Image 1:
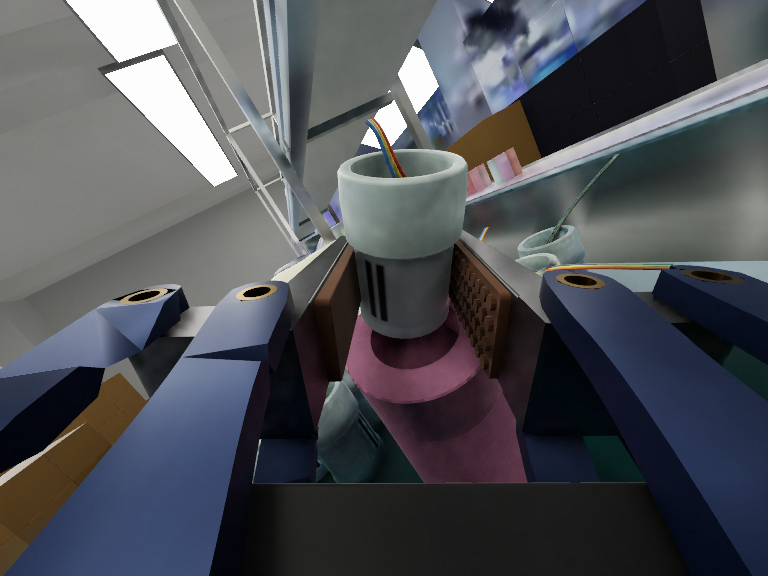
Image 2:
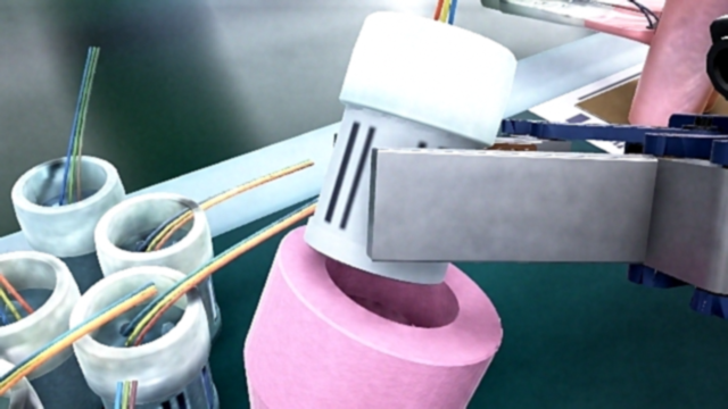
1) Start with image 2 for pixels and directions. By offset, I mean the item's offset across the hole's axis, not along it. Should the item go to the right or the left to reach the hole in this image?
The right
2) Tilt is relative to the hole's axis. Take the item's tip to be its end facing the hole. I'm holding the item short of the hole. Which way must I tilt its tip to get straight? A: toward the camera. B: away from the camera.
B
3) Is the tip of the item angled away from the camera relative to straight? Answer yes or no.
no
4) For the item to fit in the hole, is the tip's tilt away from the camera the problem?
No
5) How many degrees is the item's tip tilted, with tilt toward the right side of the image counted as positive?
6°
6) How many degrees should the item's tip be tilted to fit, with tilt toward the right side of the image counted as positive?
-6°
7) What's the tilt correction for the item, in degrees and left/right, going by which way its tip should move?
6° left
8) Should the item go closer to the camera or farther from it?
Farther
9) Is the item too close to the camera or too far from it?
Too close
